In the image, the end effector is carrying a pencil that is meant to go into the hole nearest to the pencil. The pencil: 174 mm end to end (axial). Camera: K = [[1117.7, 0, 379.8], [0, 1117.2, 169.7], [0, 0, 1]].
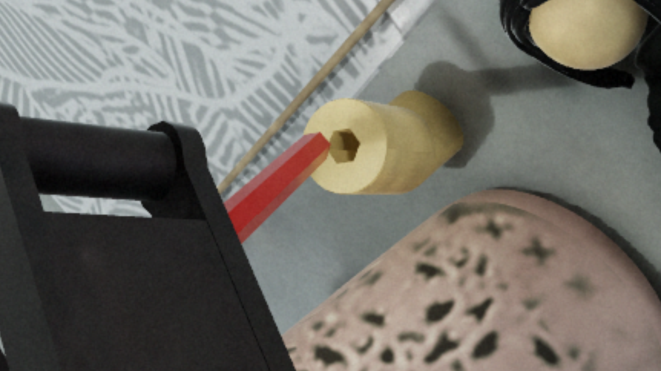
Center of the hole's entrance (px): (343, 146)
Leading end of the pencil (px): (316, 146)
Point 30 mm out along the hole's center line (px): (278, 140)
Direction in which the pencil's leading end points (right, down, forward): [0.19, -0.25, 0.95]
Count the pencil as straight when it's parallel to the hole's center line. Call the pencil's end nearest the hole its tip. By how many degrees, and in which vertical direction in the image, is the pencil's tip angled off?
14.4° up
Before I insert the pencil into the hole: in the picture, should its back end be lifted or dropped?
Lifted
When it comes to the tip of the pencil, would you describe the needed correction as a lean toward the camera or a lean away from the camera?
Toward
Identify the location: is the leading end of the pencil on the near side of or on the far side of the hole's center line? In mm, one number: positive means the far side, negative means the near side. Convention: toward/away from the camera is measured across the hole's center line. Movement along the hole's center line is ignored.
1.8
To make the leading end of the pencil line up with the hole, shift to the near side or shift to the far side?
Near side
